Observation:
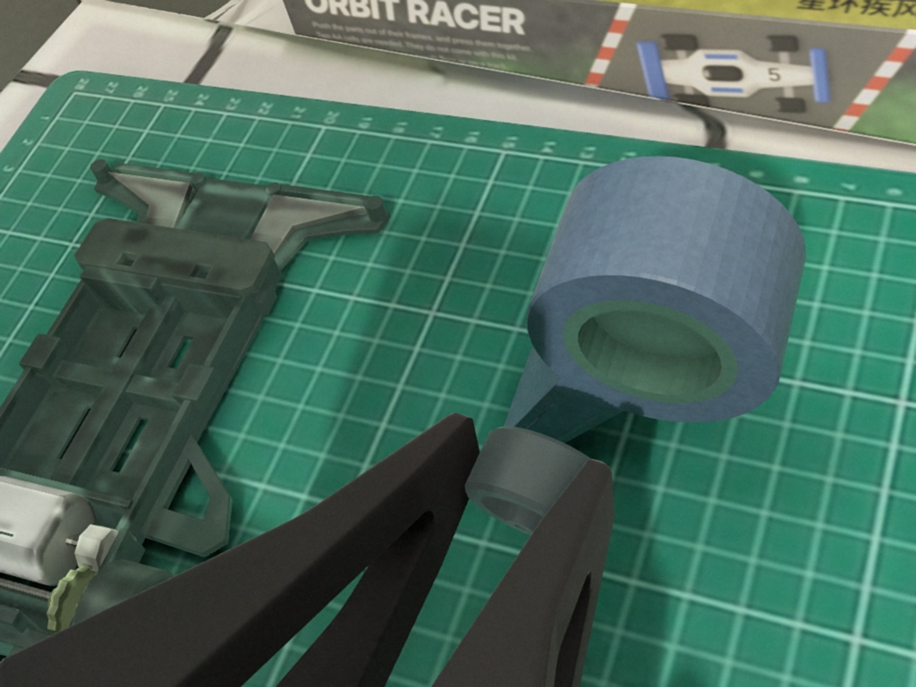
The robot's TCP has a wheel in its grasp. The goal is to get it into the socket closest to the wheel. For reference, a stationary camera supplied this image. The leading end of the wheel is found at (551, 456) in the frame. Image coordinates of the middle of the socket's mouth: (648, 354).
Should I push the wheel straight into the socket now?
Not yet. Swing the wheel's back end 6° right and 10° closer to the camera, pivoting on its leading end. Move the wheel 10.0 mm right and 4.1 mm closer to the camera. Then slide it straight in.
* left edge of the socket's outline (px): (578, 333)
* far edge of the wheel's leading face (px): (548, 474)
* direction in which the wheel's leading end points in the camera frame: [0.41, -0.85, 0.32]
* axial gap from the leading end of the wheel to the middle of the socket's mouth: 21.1 mm
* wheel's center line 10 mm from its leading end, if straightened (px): (533, 512)
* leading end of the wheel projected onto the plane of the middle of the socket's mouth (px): (586, 348)
